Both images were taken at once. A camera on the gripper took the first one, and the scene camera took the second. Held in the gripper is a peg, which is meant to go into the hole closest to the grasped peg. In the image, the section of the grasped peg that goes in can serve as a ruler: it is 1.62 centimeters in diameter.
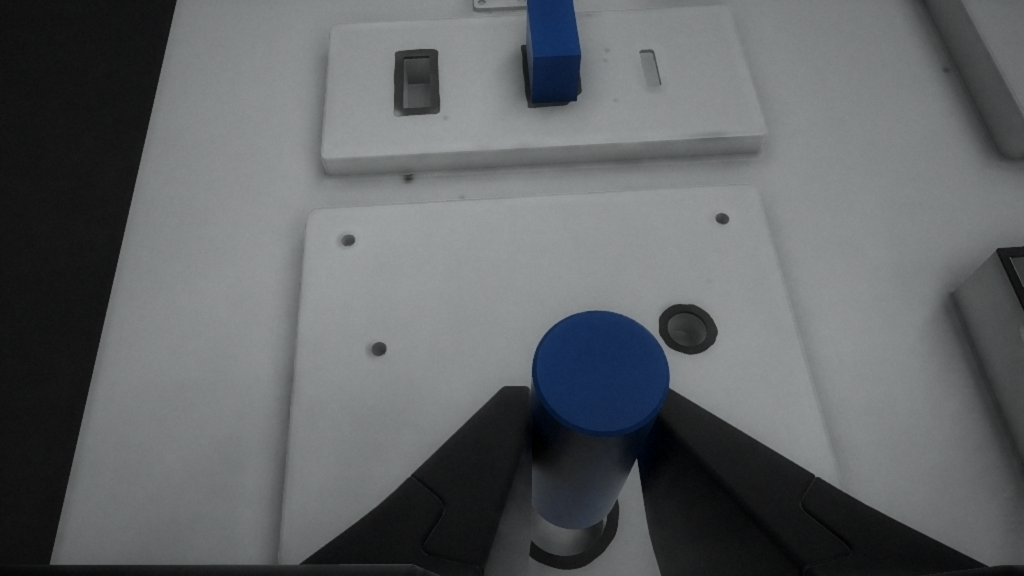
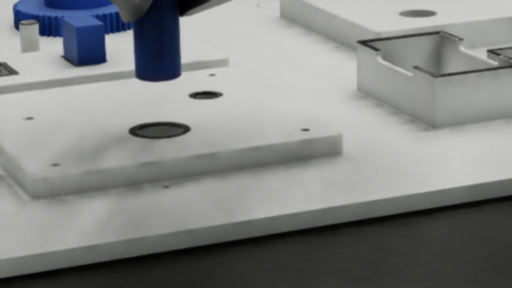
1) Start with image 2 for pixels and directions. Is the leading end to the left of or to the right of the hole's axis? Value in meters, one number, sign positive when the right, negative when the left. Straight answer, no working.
+0.0004

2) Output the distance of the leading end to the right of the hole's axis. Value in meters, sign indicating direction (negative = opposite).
+0.0004

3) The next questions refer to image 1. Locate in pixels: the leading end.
(572, 482)

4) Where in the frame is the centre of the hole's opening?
(563, 510)

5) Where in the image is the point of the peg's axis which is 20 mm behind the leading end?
(580, 447)

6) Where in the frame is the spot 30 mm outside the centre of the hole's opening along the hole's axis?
(573, 465)

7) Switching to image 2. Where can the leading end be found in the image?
(158, 76)

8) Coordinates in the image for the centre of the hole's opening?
(159, 130)

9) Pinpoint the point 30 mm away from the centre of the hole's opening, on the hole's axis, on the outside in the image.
(155, 46)

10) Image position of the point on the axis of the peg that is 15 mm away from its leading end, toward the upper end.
(156, 34)

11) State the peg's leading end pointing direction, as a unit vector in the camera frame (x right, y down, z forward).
[0.03, 0.96, 0.28]

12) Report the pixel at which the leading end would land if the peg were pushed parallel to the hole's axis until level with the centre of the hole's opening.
(160, 129)

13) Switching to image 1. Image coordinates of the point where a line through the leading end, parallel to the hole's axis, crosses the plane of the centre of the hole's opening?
(565, 509)
